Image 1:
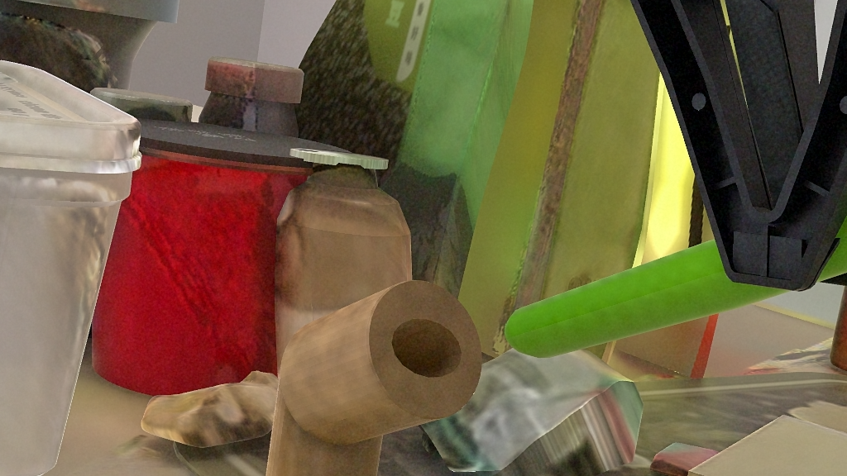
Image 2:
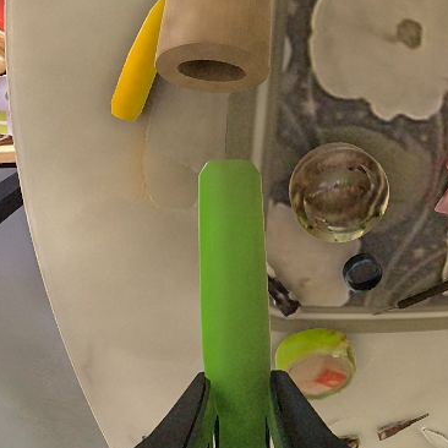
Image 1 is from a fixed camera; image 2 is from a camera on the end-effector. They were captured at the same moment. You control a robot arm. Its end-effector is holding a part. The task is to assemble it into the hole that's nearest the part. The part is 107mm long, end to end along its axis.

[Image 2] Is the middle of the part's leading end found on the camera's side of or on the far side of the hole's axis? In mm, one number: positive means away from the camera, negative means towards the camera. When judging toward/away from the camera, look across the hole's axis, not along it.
2
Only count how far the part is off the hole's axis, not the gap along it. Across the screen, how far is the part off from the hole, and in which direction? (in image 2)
7 mm to the right
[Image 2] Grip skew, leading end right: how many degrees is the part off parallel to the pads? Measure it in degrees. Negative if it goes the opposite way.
-0.2
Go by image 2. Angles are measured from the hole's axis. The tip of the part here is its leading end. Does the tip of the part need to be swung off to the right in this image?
Yes.
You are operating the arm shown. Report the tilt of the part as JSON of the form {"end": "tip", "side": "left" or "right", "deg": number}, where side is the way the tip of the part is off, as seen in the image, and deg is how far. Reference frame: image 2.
{"end": "tip", "side": "left", "deg": 5.6}
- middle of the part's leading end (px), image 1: [525, 335]
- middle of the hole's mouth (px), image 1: [427, 348]
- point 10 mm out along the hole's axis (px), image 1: [455, 337]
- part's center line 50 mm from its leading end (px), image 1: [733, 271]
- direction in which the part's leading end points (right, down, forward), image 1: [-0.66, 0.28, 0.70]
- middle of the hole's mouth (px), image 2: [211, 71]
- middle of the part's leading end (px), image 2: [229, 162]
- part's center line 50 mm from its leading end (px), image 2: [237, 357]
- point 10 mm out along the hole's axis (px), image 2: [208, 105]
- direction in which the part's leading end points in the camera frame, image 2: [-0.04, -1.00, 0.07]
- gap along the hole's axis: 24 mm
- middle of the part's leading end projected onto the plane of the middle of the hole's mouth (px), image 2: [235, 77]
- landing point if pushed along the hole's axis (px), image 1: [452, 360]
